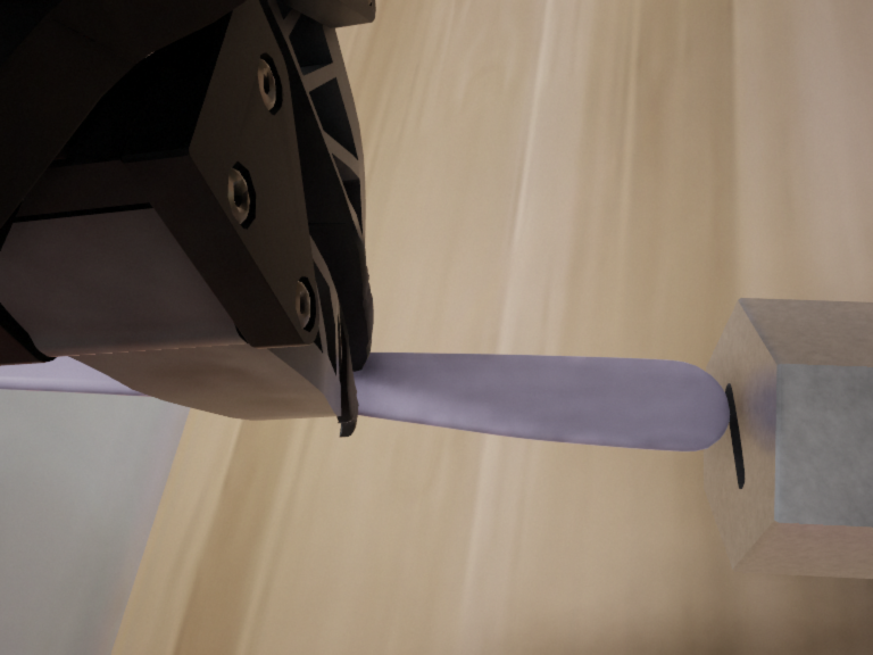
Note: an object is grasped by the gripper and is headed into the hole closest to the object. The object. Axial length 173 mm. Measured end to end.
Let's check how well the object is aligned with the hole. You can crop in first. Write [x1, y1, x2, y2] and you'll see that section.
[320, 90, 830, 600]
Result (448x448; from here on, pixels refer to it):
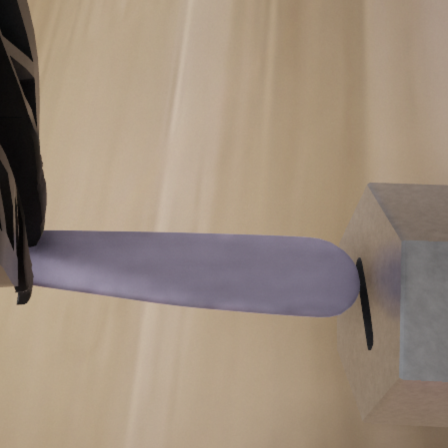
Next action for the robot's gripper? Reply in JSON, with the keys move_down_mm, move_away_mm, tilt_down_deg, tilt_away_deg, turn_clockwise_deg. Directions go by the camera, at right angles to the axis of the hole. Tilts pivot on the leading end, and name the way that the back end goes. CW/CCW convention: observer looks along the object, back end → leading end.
{"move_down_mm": 4.6, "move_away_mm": 1.4, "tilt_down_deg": 3, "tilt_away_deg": 4, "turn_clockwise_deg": 0}
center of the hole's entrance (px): (364, 301)
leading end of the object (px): (358, 280)
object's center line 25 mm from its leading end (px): (245, 270)
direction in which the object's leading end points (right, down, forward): [1.00, 0.09, 0.02]
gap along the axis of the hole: 2 mm
